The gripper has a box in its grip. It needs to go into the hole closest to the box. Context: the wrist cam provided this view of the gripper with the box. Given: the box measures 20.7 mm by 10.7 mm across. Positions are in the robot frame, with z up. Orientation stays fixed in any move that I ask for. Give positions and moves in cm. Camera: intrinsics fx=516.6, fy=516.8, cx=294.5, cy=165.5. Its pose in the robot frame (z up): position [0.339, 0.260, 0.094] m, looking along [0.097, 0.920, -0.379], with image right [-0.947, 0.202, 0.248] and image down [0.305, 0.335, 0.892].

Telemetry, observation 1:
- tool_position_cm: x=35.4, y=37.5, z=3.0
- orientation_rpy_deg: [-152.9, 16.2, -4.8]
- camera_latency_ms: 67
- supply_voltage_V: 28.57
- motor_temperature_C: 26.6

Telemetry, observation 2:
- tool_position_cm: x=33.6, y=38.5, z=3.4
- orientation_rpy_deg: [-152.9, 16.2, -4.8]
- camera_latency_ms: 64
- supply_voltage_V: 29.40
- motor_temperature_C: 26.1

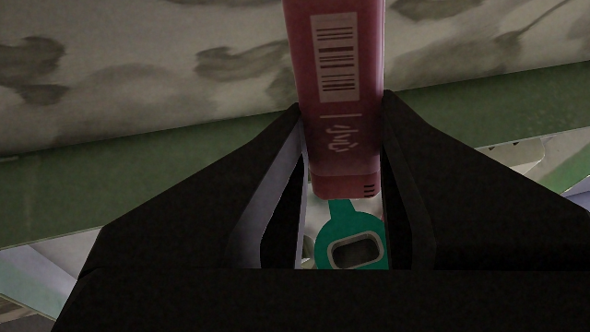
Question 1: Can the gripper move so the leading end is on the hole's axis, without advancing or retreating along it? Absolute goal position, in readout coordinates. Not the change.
x=33.5, y=38.5, z=3.1
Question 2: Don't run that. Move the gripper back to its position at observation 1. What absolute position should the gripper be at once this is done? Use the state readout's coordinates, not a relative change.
x=35.4, y=37.5, z=3.0
